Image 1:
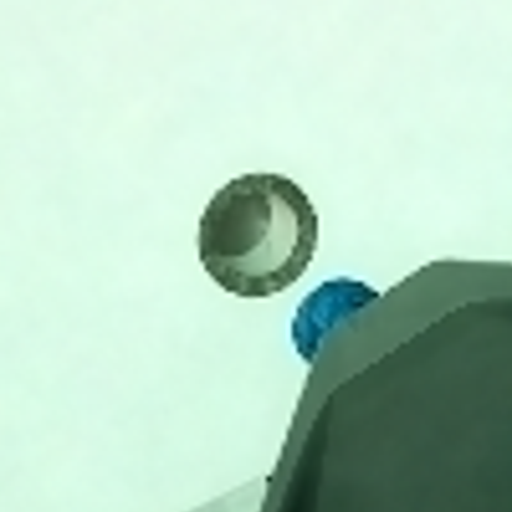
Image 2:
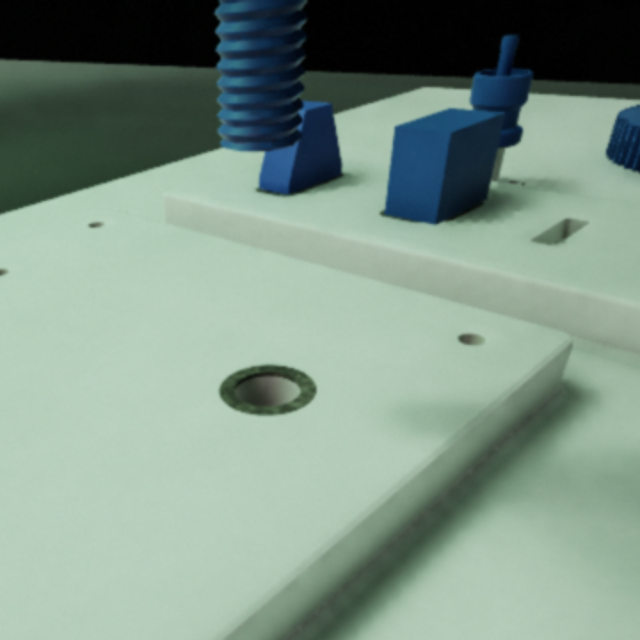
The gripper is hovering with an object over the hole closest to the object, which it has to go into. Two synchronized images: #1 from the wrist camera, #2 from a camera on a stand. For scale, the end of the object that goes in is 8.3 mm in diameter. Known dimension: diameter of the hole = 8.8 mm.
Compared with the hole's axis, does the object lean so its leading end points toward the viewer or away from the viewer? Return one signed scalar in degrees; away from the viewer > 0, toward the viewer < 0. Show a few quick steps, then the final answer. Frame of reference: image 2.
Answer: If it were straight, the object would be seen about 79° from end-on
It's seen about 78° from end-on
Its tail end leans 79 - 78 = 1° toward the viewer, so its leading end points away from the viewer
Answer: +1
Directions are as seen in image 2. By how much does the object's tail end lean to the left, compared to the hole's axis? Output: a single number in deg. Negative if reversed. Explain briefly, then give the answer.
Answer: Leading end at [259, 141]
10 mm back along its center line: [259, 11]
If it were straight, that would be at [259, 11]
The difference has a component of 0.5 px to the right
At about 11.48 px/mm, that's 0.5 / 11.48 = 0.0 mm
Its tail end leans asin(0.0 / 10) = 0° that way
Answer: 0
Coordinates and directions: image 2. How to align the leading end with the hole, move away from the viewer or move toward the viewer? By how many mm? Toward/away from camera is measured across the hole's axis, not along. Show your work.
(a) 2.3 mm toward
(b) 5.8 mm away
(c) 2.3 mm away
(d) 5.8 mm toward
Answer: Image 2: leading end at [259, 141], hole at [267, 388]
Image 1: leading end at [336, 323], hole at [258, 235]
Let g be the gap along the axis, d the offset away from image 2's camera, and s the offset to the right in image 2
s ≈ -0.9 mm
In image 2 it looks 23.9 mm out along the axis: 0.86 g + 0.51 d = 23.9
In image 1 it looks 2.4 mm across the axis (down is positive): -0.99 d - 0.14 s = 2.4
Solving: g = 29.2 mm, d = -2.3 mm
Answer: c
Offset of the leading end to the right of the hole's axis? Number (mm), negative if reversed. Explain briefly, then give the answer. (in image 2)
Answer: Leading end at [259, 141], hole at [267, 388]
Gap along the axis ≈ 29.1 mm
Pushed straight in, it lands at [260, 397]
Its miss has a component of 6.9 px to the left
Scale that way ≈ 7.66 px/mm
Offset = 6.9 / 7.66 = 0.9 mm
Answer: -0.9
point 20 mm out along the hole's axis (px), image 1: [322, 279]
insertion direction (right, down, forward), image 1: [-0.33, -0.03, 0.94]
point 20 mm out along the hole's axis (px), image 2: [268, 230]
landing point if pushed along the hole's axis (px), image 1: [240, 251]
